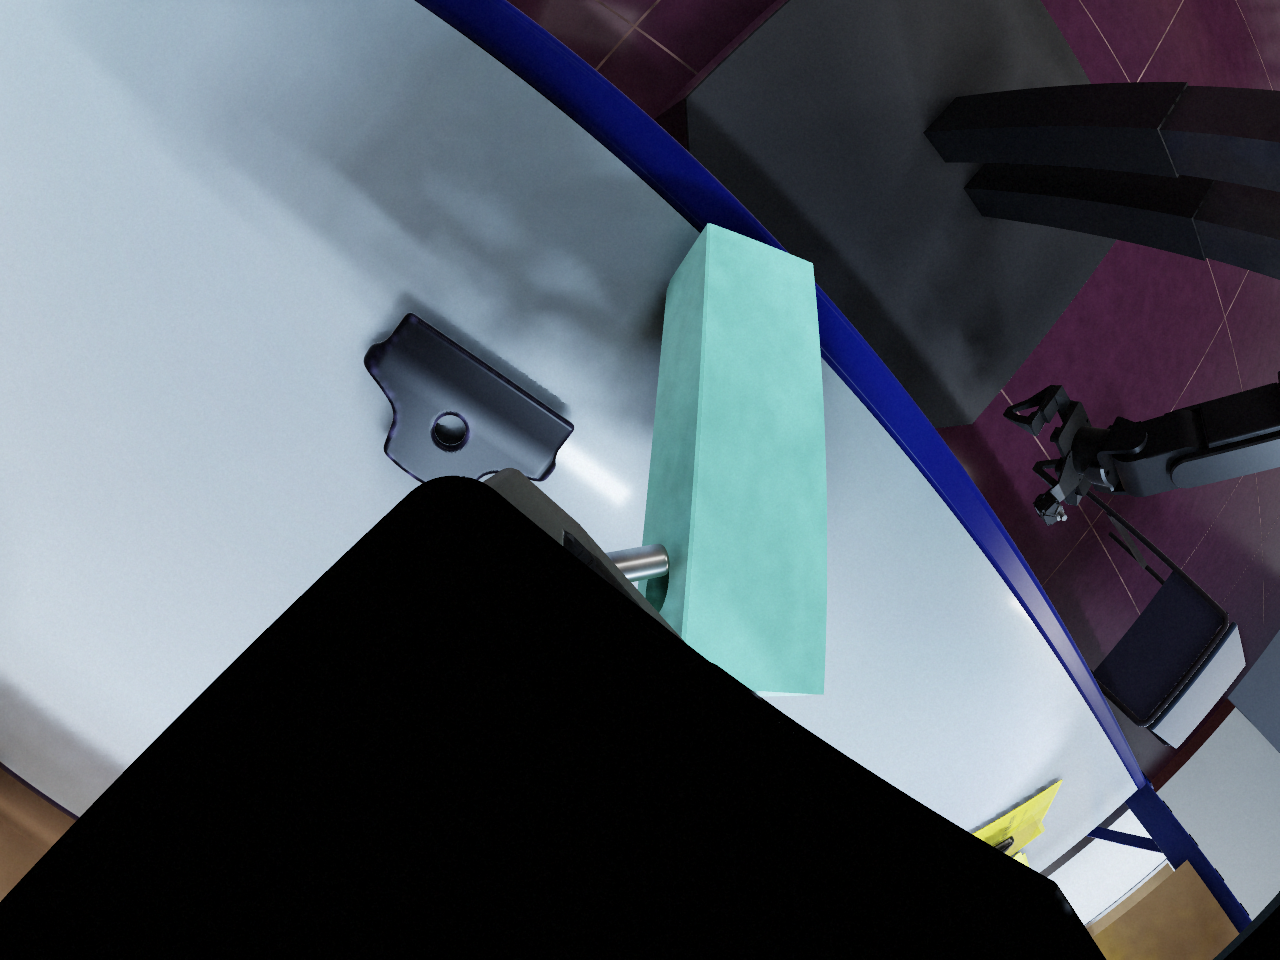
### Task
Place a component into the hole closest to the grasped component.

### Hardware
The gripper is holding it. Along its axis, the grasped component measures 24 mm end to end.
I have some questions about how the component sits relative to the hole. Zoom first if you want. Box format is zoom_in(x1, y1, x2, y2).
zoom_in(550, 440, 780, 670)
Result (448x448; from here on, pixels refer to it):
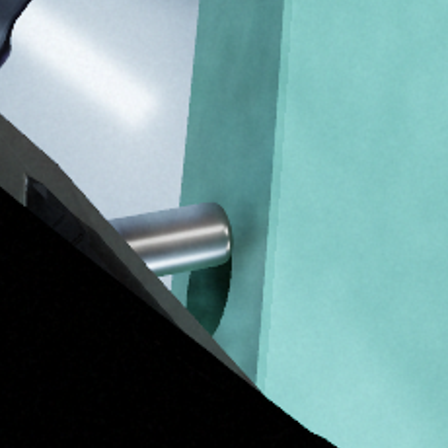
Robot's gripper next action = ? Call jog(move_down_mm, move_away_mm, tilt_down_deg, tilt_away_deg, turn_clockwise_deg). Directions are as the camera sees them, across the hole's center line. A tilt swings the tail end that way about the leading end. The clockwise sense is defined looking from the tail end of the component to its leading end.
jog(4.3, 4.9, -20, 2, 0)
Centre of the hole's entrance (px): (207, 285)
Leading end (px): (223, 231)
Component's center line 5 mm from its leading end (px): (162, 243)
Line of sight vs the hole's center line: 70 degrees
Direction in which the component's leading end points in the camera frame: [0.93, -0.13, 0.34]
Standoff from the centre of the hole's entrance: 1.2 mm
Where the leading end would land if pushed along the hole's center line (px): (238, 234)
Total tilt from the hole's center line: 20 degrees
